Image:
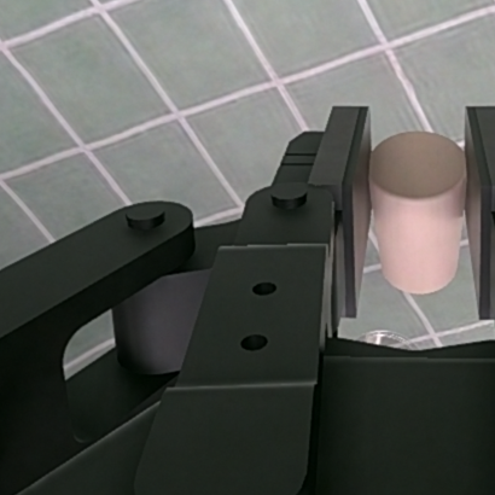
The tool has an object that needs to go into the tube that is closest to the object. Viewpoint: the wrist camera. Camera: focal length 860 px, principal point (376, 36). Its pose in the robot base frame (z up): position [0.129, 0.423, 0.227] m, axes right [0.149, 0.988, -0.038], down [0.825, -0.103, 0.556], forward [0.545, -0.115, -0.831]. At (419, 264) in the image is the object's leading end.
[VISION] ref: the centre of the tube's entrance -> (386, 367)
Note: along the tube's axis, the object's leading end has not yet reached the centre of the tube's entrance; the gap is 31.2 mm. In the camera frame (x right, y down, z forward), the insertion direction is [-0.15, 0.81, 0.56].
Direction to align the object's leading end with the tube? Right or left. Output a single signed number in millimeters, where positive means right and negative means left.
-0.9
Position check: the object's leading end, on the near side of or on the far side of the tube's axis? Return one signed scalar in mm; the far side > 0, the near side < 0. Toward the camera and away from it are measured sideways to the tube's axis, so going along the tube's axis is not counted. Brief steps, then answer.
Leading end at (419, 264), tube at (386, 367)
Gap along the axis ≈ 31.2 mm
Pushed straight in, it lands at (393, 356)
Its miss has a component of 12.7 px to the far side
Scale that way ≈ 3.91 px/mm
Offset = 12.7 / 3.91 = 3.2 mm
=> 3.2
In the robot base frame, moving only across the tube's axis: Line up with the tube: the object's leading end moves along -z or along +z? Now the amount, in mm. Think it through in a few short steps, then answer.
Move right ≈ -0.9 mm, along [0.30, 0.93, 0.20]
Move to the far side ≈ -3.3 mm, along [0.05, 0.20, -0.98]
z: -0.9 × 0.2 + -3.3 × -0.98 = 3.1 mm
=> +z, 3.1 mm
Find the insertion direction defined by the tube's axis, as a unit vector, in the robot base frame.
[0.95, -0.30, -0.01]
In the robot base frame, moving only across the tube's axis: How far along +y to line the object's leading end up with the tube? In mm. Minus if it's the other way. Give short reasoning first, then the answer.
Move right ≈ -0.9 mm, along [0.30, 0.93, 0.20]
Move to the far side ≈ -3.3 mm, along [0.05, 0.20, -0.98]
y: -0.9 × 0.93 + -3.3 × 0.2 = -1.5 mm
=> -1.5
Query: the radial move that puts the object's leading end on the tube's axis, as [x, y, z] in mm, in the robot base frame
[-0.4, -1.5, 3.0]
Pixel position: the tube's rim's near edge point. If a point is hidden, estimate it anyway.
(376, 402)
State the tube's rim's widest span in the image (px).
79 px
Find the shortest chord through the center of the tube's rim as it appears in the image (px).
67 px
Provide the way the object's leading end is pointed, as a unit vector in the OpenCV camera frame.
[0.04, 0.82, 0.57]
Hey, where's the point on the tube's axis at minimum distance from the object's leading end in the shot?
(411, 275)
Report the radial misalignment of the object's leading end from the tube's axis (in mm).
3.4 mm
